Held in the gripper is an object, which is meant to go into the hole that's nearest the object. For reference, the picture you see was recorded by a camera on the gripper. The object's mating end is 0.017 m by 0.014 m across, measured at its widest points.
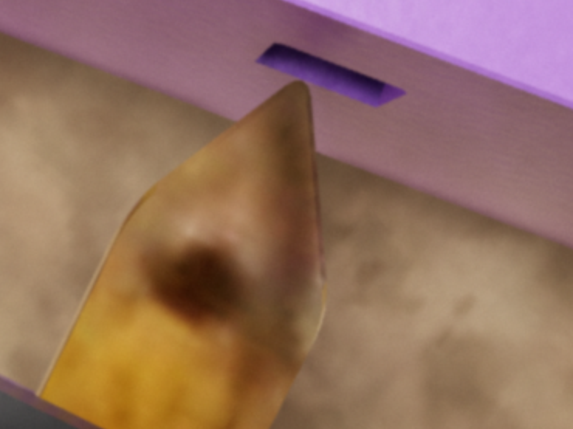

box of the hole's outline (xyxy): [254, 41, 410, 107]
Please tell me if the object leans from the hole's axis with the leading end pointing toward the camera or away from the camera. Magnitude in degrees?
away, 8°
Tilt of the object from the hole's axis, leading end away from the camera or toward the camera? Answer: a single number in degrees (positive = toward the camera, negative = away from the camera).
-8
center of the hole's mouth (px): x=328, y=76
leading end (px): x=291, y=92
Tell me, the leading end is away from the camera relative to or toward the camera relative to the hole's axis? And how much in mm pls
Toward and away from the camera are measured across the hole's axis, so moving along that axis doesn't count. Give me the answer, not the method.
away, 1 mm
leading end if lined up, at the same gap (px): x=319, y=100
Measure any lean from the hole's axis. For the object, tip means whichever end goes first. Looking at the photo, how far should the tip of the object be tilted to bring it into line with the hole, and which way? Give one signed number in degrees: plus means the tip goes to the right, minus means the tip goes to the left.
-4°
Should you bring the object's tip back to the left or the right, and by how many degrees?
The left, 4°
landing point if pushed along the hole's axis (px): x=300, y=68
